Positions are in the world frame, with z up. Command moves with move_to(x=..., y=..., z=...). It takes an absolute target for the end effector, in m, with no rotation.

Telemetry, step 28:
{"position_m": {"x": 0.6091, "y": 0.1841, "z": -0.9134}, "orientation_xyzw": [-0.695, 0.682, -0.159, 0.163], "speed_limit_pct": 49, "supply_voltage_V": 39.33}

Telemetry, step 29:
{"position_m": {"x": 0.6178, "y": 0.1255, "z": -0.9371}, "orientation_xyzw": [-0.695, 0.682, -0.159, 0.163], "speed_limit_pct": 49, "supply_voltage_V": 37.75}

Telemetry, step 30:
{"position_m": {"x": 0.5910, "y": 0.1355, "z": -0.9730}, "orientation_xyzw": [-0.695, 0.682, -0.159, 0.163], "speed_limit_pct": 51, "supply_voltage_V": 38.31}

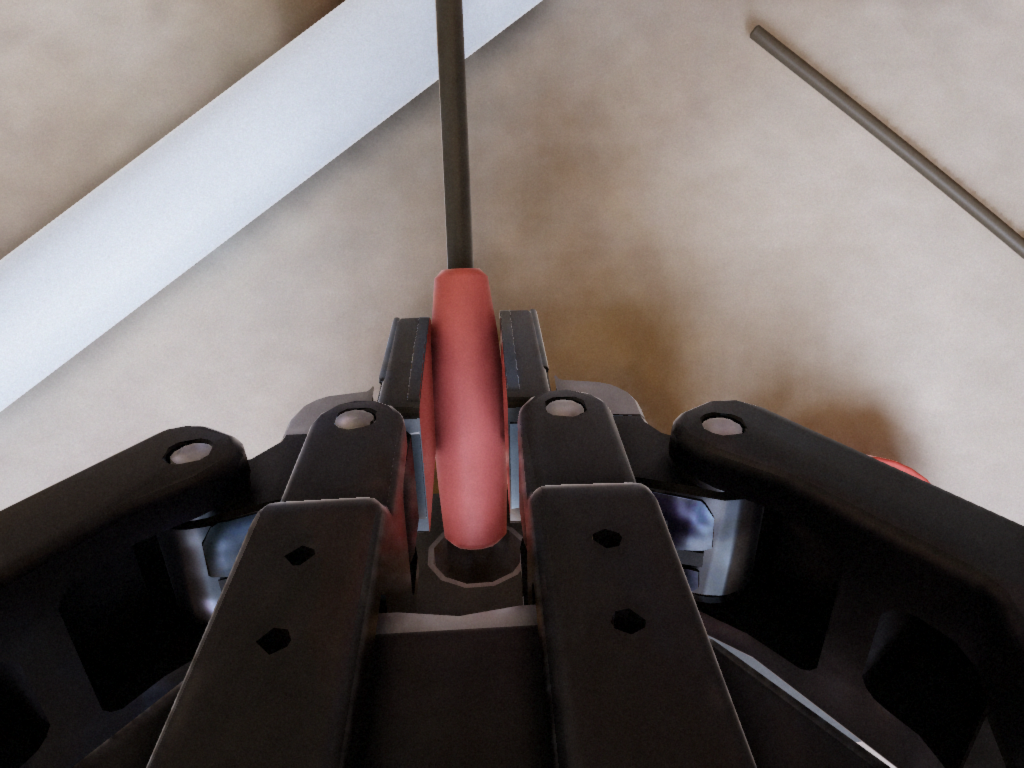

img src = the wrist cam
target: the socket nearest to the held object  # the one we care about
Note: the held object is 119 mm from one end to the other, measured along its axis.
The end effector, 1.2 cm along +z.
move_to(x=0.5910, y=0.1355, z=-0.9610)
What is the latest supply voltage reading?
38.31 V
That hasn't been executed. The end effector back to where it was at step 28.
move_to(x=0.6091, y=0.1841, z=-0.9134)
